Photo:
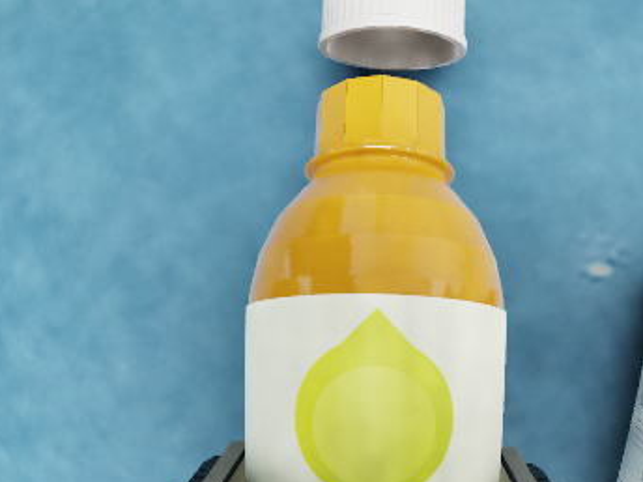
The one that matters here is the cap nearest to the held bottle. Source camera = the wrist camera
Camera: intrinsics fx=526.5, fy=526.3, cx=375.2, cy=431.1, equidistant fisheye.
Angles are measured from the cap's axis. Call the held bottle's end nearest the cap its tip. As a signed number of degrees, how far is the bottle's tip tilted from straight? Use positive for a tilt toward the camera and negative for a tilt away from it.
-15°

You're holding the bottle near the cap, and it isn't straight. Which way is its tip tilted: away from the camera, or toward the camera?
away

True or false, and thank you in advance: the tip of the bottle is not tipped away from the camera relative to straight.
False

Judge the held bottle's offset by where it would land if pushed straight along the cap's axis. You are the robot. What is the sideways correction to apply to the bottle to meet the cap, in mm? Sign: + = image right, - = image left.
+3 mm

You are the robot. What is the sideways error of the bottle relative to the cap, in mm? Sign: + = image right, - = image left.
-3 mm
